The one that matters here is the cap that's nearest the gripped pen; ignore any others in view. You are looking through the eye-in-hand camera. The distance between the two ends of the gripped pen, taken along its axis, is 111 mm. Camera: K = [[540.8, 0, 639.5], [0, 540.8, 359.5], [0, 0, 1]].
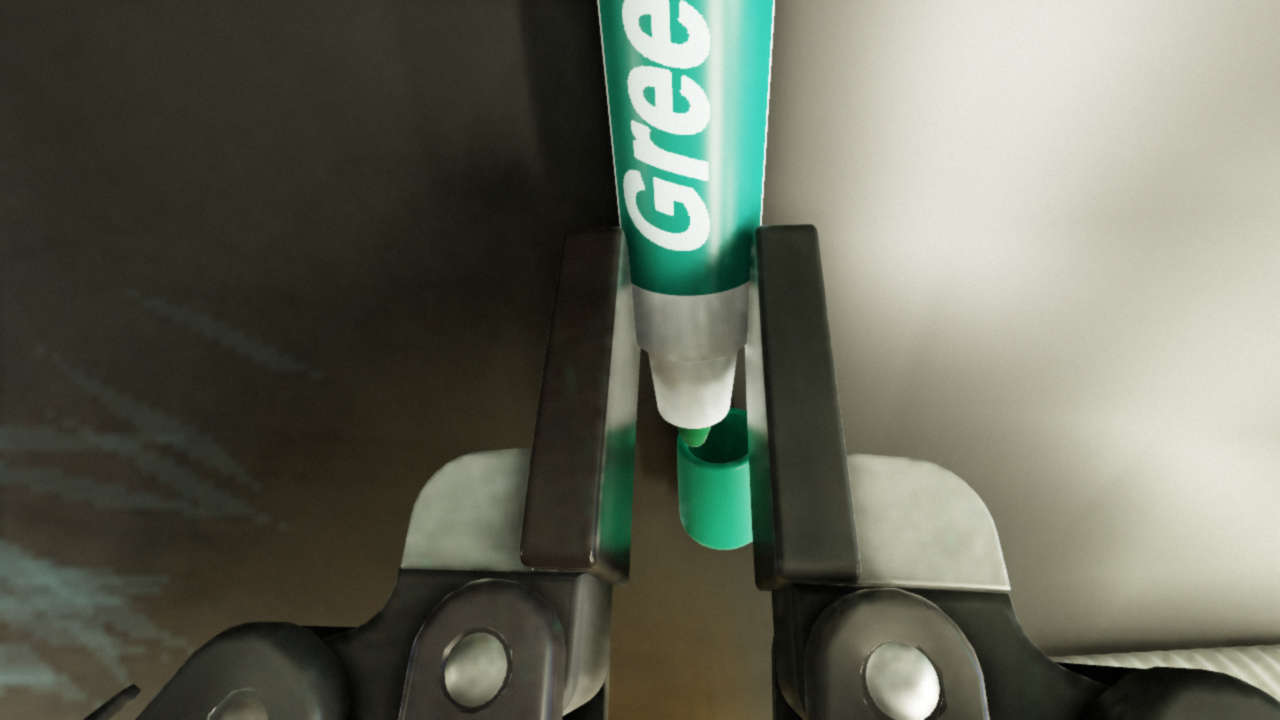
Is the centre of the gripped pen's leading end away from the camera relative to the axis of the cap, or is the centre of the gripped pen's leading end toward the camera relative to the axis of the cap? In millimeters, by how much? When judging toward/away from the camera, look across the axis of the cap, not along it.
toward, 8 mm
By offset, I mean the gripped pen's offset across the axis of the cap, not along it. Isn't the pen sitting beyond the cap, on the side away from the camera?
No
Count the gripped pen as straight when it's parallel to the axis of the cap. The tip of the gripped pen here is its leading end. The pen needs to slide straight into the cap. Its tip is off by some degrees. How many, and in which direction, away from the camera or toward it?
4 degrees, toward the camera.
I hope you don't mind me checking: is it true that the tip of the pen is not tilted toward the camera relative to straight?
No
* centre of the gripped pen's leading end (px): (694, 441)
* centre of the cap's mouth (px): (720, 436)
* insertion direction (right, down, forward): [0.18, 0.78, 0.60]
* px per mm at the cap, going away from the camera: 4.0
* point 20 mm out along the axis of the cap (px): (709, 349)
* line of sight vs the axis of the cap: 44°
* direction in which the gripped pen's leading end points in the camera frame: [0.07, 0.84, 0.55]
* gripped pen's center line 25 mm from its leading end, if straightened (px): (672, 312)
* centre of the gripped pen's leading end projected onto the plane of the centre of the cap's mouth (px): (700, 475)
